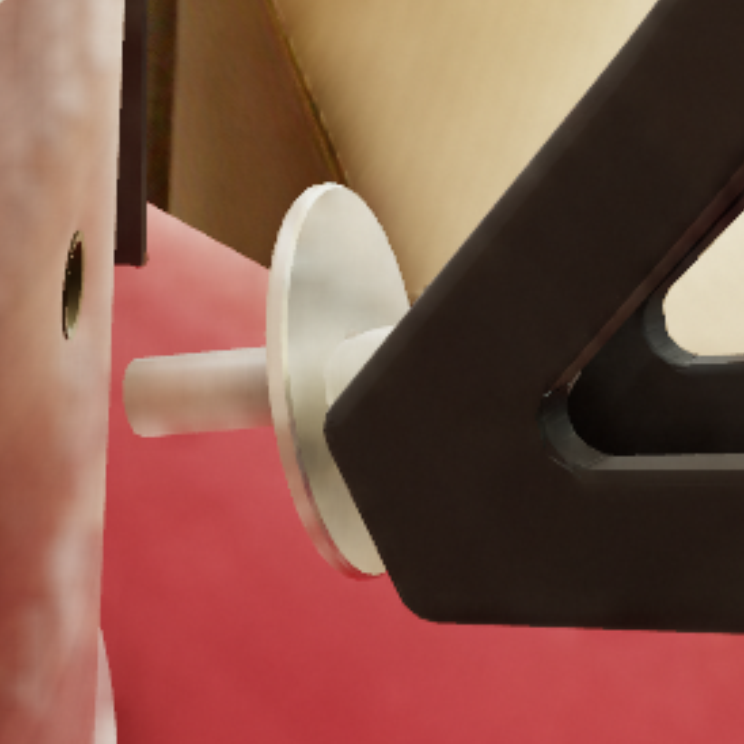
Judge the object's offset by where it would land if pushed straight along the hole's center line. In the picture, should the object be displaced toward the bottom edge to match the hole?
No
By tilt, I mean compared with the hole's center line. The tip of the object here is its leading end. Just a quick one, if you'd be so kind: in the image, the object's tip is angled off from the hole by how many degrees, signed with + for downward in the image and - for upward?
+10°
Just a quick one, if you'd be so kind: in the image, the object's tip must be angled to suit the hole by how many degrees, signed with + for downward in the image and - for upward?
-10°
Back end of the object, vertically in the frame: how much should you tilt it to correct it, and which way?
10°, down
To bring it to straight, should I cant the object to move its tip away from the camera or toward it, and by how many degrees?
Tip toward the camera, 17°
